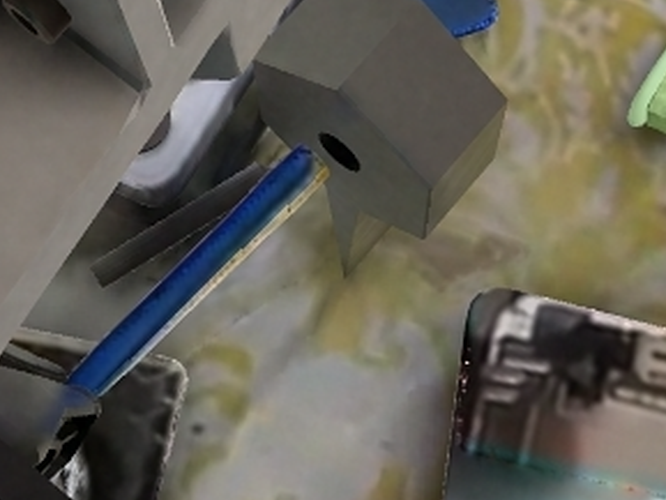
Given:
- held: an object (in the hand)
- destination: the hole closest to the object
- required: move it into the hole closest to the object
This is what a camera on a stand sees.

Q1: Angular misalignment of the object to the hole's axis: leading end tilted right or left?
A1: Right

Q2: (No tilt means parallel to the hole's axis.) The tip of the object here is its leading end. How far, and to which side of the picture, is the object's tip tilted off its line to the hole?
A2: 3° to the right

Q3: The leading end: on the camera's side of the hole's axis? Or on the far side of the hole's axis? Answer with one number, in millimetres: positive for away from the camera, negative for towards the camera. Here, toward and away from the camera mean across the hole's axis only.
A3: -2

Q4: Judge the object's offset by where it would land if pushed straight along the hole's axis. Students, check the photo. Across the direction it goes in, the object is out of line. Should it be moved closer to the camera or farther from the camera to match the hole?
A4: Farther
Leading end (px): (313, 160)
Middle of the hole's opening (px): (339, 152)
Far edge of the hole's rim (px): (333, 158)
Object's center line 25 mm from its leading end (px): (216, 255)
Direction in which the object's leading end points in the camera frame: [0.68, -0.70, 0.20]
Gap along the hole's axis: 5 mm
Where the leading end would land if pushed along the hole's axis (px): (331, 140)
